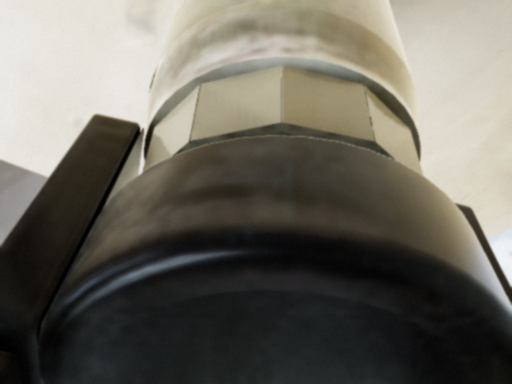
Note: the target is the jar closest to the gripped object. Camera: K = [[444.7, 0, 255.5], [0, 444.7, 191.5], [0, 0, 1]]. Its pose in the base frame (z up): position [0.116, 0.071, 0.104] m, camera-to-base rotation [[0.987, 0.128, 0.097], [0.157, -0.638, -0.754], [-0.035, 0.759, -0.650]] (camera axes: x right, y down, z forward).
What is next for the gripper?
Swing the gripped object's rear end 12.9 degrees away from the camera, pivoting on its leading end. Shift the gripped object 2.1 mm away from the camera. Then slide it straight on.

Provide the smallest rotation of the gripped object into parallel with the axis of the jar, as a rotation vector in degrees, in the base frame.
[13, 3, 0]

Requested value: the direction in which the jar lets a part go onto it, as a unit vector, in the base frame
[0.00, 0.00, -1.00]

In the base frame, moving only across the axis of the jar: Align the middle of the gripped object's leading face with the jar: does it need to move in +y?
No

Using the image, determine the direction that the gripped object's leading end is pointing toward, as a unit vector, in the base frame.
[0.05, -0.22, -0.97]

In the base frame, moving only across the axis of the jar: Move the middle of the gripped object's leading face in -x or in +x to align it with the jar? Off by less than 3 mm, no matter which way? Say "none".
none
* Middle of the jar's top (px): [278, 234]
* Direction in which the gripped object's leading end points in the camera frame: [0.05, -0.59, 0.80]
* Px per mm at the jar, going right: 6.7
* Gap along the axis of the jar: 11.2 mm
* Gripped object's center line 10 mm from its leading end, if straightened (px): [277, 377]
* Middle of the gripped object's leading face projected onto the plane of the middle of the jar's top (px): [278, 226]
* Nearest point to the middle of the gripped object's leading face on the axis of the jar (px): [278, 304]
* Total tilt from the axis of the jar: 12.9 degrees
